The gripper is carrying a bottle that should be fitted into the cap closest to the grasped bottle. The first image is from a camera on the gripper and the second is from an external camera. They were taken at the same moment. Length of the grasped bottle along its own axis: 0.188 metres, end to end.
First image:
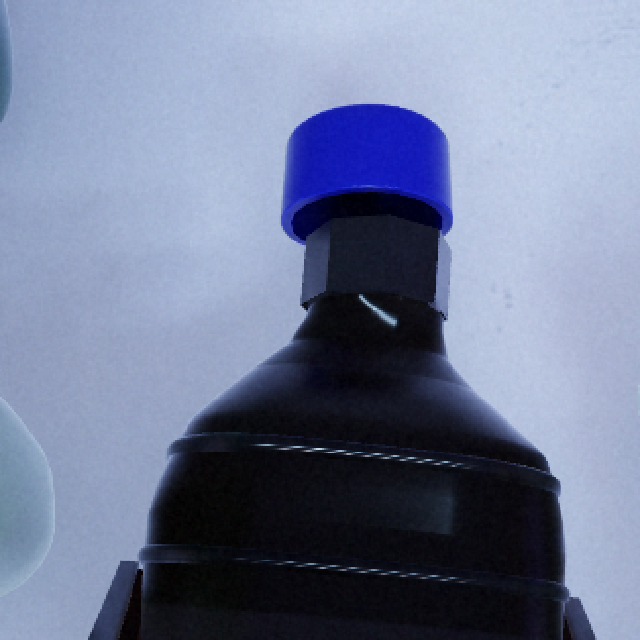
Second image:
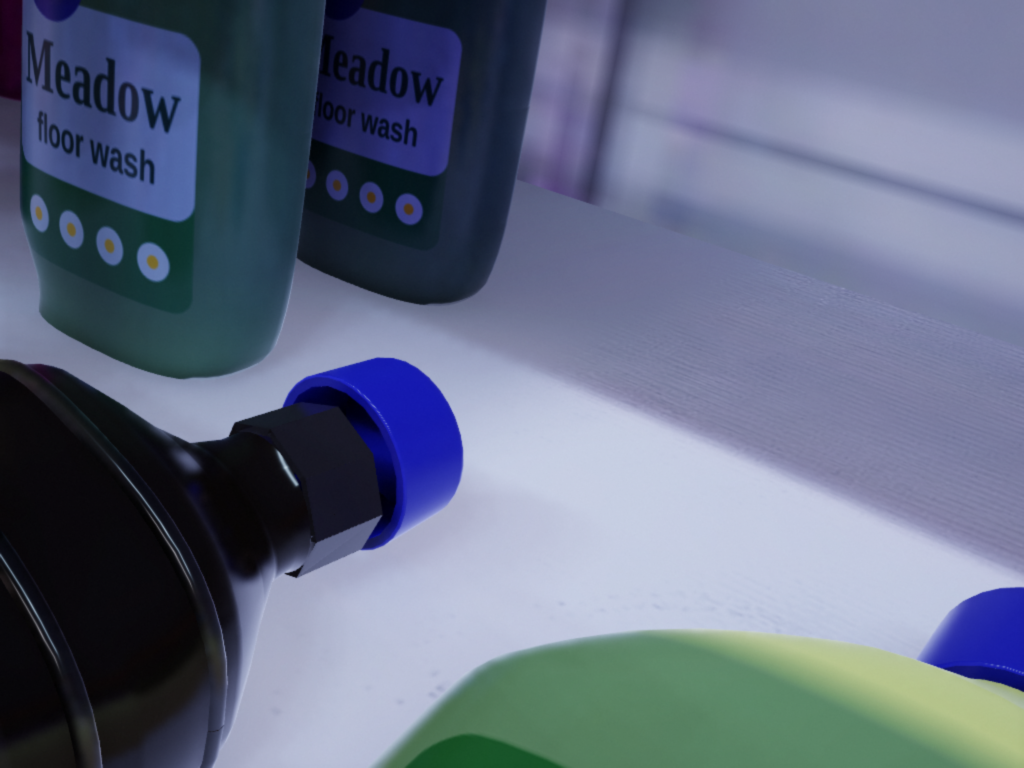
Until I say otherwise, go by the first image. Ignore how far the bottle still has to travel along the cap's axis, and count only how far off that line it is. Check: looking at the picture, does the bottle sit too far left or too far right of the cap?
Too far right
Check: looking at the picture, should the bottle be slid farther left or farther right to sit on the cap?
Farther left
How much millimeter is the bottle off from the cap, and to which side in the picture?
2.5 mm to the right
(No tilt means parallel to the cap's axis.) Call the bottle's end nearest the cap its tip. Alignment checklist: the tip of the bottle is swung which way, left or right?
right
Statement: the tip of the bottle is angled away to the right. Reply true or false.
true
